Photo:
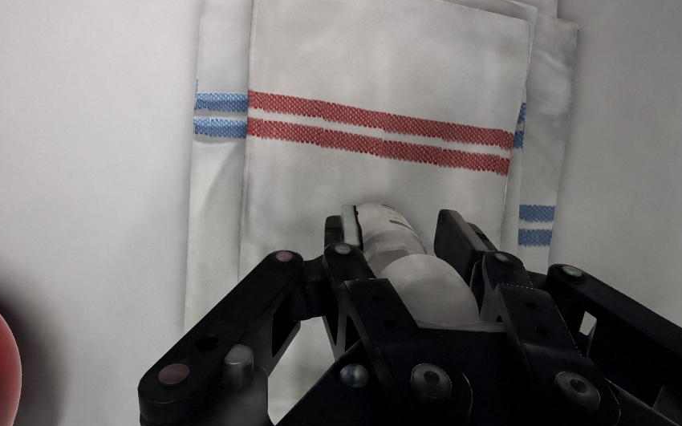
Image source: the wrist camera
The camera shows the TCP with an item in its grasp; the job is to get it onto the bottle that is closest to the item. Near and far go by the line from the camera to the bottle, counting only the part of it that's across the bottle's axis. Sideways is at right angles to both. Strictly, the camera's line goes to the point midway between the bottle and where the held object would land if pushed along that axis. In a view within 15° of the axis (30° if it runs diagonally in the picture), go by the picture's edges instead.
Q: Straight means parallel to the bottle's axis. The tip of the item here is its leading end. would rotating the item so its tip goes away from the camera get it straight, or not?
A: no
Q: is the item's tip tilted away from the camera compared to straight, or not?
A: yes
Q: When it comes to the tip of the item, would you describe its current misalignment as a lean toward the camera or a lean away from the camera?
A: Away
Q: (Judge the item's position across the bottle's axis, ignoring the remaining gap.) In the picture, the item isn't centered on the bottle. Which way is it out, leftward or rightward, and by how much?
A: Rightward, 2.7 mm
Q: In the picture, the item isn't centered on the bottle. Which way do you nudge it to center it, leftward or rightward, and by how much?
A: Leftward, 2.7 mm
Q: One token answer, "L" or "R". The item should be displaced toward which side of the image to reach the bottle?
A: L
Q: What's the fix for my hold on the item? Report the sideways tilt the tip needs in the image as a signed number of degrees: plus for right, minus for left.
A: 3°
